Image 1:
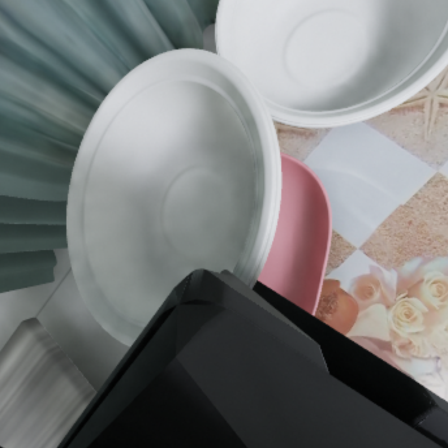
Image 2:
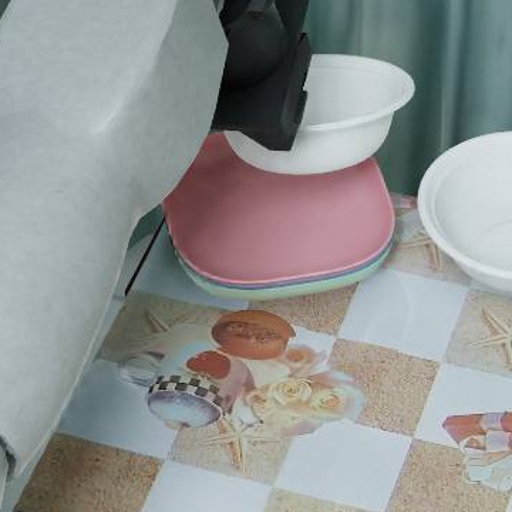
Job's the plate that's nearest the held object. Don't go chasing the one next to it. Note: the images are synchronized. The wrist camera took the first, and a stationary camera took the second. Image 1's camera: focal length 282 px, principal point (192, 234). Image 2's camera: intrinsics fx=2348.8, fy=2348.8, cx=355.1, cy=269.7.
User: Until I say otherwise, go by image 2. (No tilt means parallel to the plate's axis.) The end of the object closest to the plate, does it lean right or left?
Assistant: It leans right.

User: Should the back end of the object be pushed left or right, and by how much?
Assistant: Right, 4°
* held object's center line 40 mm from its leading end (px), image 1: (143, 202)
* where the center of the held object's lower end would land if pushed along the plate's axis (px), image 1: (208, 215)
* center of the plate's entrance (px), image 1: (211, 250)

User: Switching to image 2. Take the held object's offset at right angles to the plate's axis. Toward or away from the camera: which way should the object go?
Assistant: Toward the camera

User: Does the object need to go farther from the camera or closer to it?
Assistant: Closer to the camera, by 11 mm.
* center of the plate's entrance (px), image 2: (275, 198)
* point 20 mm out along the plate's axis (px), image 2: (275, 175)

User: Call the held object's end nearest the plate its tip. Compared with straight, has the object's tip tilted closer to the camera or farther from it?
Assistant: Closer to the camera.

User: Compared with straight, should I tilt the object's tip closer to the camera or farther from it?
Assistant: Farther from the camera.
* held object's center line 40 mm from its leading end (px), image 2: (304, 94)
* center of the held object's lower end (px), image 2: (308, 154)
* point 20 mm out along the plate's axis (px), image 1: (202, 252)
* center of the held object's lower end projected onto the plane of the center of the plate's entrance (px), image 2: (308, 187)
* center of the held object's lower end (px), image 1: (195, 213)
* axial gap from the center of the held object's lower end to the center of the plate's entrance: 29 mm

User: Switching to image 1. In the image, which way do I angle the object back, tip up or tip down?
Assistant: Tip up

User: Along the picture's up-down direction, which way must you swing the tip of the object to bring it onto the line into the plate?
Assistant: Upward
